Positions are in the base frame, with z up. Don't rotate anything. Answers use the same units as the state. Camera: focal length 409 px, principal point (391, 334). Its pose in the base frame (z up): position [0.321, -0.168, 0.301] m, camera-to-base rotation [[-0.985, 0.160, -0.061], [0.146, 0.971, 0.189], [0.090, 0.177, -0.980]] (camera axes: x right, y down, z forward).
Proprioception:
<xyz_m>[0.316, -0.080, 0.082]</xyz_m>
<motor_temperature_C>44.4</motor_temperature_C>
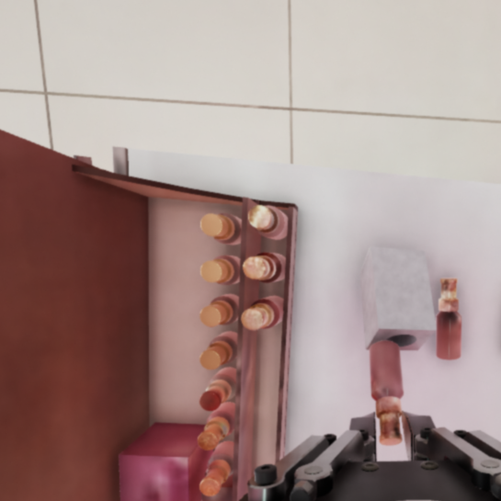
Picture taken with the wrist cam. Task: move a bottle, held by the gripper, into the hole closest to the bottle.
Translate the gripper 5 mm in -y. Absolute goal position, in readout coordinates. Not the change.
[0.316, -0.085, 0.082]
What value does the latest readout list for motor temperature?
44.4 C
